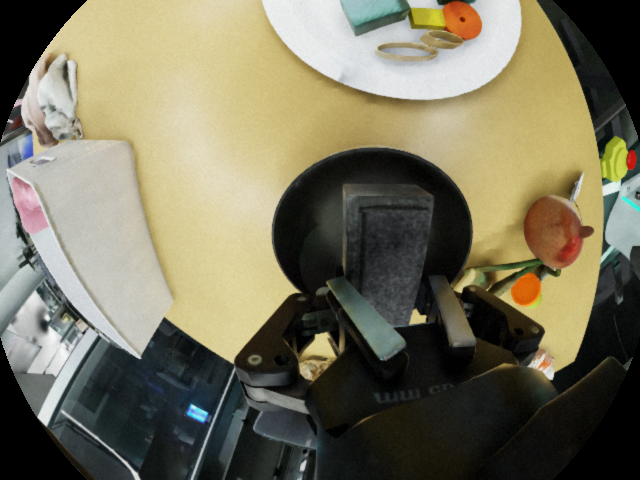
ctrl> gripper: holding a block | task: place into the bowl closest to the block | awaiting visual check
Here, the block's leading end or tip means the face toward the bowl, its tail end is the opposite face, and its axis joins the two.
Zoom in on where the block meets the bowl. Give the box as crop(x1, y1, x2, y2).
crop(170, 40, 530, 400)
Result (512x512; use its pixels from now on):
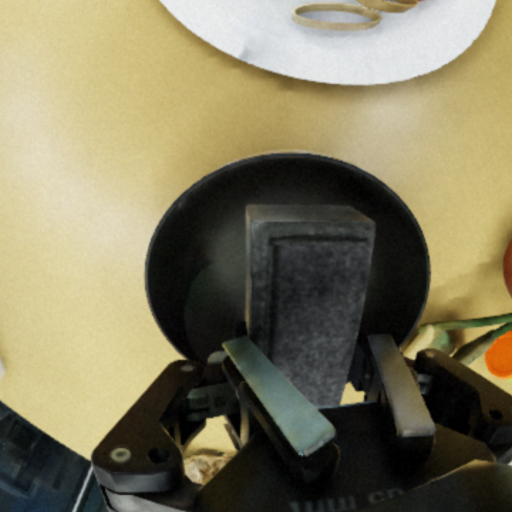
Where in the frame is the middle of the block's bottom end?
(291, 322)
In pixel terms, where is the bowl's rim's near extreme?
(280, 158)
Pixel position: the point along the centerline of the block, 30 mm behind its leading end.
(302, 357)
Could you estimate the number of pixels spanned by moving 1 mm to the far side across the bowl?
1.4
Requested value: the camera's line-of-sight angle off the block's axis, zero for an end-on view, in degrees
34°
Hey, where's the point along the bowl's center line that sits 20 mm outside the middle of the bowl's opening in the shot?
(288, 328)
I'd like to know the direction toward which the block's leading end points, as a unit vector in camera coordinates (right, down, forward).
[0.03, -0.43, 0.90]
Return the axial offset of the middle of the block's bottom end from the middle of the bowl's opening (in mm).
16.3 mm
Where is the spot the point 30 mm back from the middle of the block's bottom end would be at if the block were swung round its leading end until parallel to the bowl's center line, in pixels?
(292, 365)
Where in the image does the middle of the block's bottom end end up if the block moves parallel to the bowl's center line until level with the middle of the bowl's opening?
(291, 303)
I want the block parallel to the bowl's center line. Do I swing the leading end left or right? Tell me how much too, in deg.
Right, 9°
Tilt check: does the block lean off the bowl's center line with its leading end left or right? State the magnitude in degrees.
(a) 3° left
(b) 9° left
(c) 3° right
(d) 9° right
b
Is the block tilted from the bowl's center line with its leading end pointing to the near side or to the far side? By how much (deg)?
Far side, 9°
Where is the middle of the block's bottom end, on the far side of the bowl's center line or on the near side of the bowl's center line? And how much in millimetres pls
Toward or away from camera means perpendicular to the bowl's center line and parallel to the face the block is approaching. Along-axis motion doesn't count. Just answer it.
Near side, 0.8 mm
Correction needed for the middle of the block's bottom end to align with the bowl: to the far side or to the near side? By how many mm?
Far side, 0.8 mm
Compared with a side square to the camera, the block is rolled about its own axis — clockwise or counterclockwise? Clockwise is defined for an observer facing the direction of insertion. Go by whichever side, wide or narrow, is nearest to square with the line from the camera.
Clockwise
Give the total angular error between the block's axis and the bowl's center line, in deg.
13°
